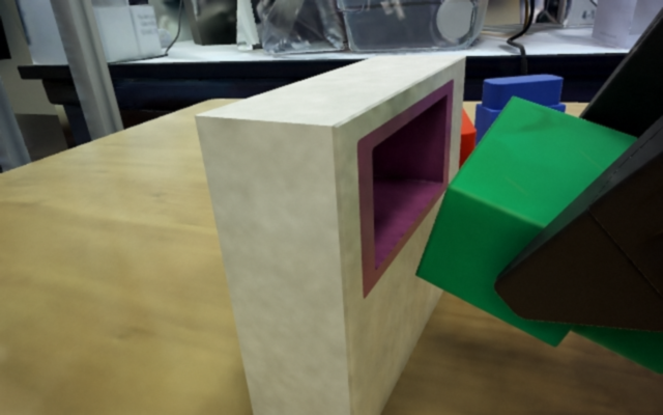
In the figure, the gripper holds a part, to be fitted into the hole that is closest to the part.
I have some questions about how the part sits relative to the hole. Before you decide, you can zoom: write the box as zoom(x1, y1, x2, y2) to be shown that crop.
zoom(260, 10, 580, 330)
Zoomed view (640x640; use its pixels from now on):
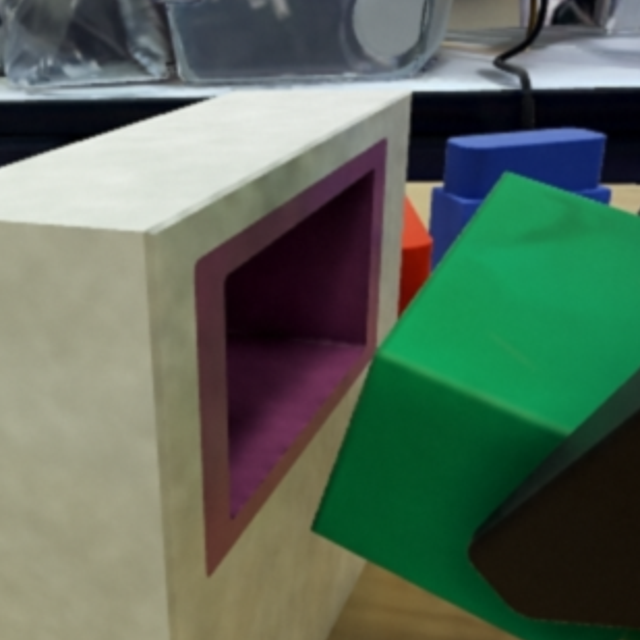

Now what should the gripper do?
Tilt the part's rear end 16 deg toward the top of the picture and 5 deg to the near side, pivoting on its leading end. Turn it 8 deg clockwise, as seen from its rear end. Then push it straight in.

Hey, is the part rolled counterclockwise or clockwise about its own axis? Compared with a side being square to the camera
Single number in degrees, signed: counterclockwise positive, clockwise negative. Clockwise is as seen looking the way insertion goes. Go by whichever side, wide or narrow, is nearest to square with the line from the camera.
+32

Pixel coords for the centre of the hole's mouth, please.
(312, 321)

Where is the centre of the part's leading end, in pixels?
(416, 334)

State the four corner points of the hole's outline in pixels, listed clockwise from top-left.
(223, 277), (374, 167), (366, 348), (230, 523)

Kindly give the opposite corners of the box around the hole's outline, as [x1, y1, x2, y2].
[223, 167, 374, 523]

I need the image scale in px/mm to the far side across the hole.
1.9

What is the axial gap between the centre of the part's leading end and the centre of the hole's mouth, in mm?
16.2

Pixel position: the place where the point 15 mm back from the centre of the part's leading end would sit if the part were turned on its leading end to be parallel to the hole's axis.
(524, 347)

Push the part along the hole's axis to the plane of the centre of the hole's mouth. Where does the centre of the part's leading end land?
(311, 322)
